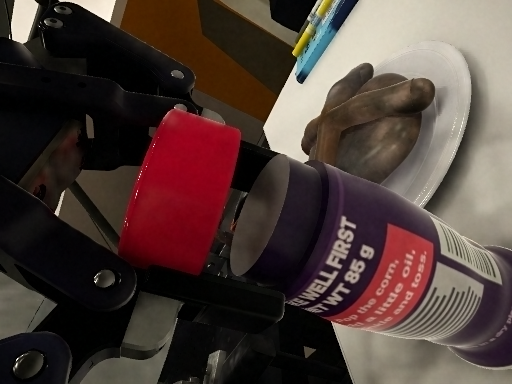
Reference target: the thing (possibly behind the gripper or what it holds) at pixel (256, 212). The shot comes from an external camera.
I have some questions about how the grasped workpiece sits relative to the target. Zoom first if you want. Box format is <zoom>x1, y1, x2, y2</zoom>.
<zoom>90, 84, 390, 384</zoom>
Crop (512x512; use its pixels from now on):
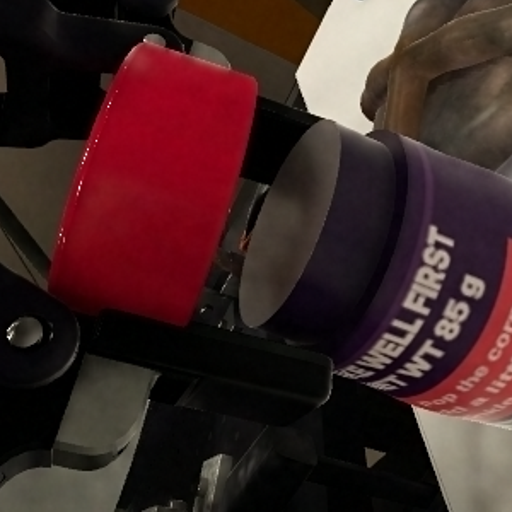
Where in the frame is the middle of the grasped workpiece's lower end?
[211, 209]
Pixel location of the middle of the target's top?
[284, 219]
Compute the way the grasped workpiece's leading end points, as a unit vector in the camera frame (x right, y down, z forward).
[0.93, 0.30, 0.21]
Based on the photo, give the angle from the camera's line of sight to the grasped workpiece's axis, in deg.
85
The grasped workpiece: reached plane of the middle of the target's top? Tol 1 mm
no
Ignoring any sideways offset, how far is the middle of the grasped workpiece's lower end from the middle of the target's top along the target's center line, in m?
0.0138 m
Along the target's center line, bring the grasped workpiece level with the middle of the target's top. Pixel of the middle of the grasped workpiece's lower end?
[278, 235]
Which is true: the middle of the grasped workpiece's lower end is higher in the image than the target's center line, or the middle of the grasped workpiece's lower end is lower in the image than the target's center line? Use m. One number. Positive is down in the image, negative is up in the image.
0.0033
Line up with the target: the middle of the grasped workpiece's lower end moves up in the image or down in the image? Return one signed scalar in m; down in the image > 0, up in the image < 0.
-0.0033
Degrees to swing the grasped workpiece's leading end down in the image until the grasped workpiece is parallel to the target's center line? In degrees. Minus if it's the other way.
5
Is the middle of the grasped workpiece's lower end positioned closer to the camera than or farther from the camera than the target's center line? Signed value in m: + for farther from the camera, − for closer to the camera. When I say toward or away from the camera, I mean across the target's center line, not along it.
-0.0003
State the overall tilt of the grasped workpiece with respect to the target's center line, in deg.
5
